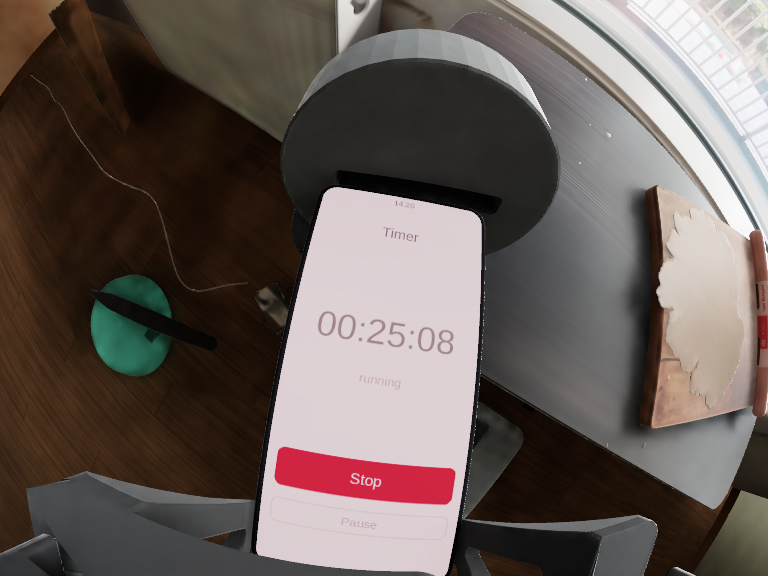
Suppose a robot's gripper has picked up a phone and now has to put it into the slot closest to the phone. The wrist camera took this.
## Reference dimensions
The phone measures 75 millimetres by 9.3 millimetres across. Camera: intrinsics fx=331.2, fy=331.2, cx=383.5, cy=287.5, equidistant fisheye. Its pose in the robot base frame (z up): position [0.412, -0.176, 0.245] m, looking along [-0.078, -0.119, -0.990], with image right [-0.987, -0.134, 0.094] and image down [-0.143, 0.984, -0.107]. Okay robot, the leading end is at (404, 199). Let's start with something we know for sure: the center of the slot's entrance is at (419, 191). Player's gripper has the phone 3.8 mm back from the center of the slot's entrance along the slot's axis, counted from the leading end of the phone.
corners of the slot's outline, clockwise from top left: (334, 169), (504, 198), (494, 215), (334, 189)
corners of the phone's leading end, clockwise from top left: (331, 181), (477, 208), (471, 218), (331, 193)
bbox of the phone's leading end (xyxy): [331, 181, 477, 218]
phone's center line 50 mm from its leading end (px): (390, 303)
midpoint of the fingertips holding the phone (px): (356, 531)
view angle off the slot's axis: 45°
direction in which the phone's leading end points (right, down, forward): [0.14, -0.93, 0.35]
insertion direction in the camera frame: [0.09, -0.88, 0.46]
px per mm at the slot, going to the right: 2.2
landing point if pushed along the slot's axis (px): (404, 193)

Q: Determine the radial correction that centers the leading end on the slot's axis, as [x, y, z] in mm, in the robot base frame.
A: [-6.4, -0.9, 2.5]

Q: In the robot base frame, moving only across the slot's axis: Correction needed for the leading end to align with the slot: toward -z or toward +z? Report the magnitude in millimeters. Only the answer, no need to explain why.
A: +z, 2 mm

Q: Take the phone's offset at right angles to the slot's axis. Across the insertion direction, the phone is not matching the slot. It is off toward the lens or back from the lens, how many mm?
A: Back from the lens, 2 mm.

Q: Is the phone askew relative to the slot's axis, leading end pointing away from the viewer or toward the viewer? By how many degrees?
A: toward, 7°

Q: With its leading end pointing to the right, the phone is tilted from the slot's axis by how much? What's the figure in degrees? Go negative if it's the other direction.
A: 3

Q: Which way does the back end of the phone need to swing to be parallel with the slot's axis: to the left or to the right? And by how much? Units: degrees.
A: right, 3°

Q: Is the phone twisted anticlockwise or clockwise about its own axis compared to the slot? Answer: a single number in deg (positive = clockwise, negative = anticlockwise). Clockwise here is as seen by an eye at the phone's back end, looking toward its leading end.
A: 0

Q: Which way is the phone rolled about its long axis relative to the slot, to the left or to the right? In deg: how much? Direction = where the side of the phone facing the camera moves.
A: 0°

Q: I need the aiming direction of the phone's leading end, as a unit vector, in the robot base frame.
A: [-0.03, -0.97, -0.24]

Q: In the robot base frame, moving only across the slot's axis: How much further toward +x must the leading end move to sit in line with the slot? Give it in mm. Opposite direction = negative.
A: -6
